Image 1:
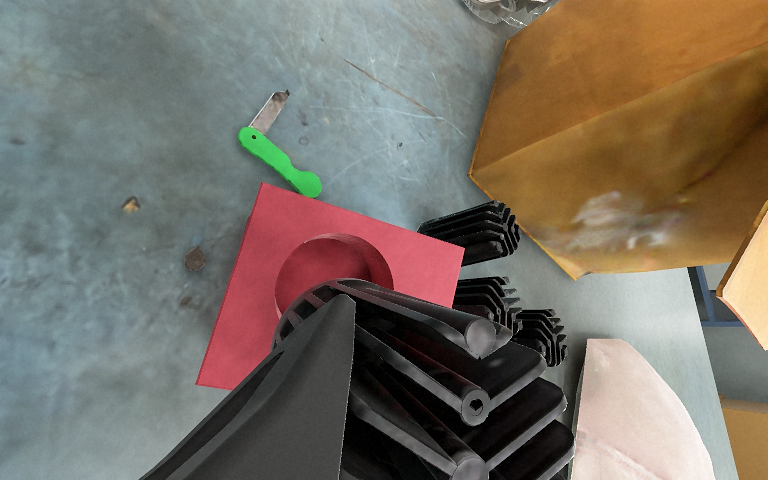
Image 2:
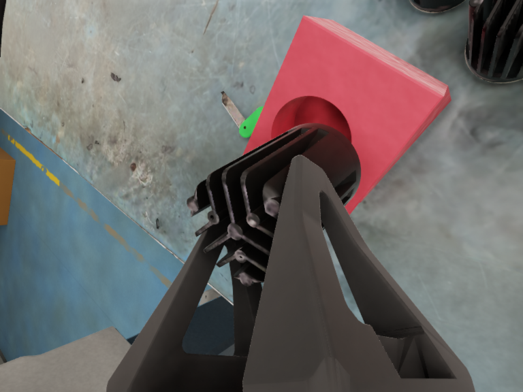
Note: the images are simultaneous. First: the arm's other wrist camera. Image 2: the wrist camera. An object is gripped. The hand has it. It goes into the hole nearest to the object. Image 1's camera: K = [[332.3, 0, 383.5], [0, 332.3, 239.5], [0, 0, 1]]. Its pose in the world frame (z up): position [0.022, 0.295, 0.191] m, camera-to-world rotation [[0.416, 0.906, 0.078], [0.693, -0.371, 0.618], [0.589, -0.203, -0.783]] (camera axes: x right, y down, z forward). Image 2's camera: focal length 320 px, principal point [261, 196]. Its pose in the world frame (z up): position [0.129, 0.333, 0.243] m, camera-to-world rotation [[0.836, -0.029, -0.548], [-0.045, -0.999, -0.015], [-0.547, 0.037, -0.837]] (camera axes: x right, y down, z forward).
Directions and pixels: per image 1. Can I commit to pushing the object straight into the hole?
Not yet. Move the object 3 mm right and 17 mm up in the image. Then slide it straight in.
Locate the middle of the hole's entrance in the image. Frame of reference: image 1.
[337, 292]
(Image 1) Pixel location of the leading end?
[344, 348]
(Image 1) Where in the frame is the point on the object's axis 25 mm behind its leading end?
[364, 370]
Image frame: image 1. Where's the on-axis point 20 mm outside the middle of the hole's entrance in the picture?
[347, 296]
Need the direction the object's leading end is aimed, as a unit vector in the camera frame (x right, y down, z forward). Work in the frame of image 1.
[-0.34, 0.07, 0.94]
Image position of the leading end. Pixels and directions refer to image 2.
[314, 169]
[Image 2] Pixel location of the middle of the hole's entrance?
[308, 140]
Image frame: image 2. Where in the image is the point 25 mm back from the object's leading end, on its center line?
[294, 184]
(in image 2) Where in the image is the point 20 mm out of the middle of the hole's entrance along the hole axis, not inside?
[295, 148]
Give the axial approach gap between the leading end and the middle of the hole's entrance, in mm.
31
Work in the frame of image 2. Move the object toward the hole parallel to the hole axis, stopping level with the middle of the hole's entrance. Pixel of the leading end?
[332, 153]
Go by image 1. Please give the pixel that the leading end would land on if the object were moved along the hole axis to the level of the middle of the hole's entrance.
[330, 331]
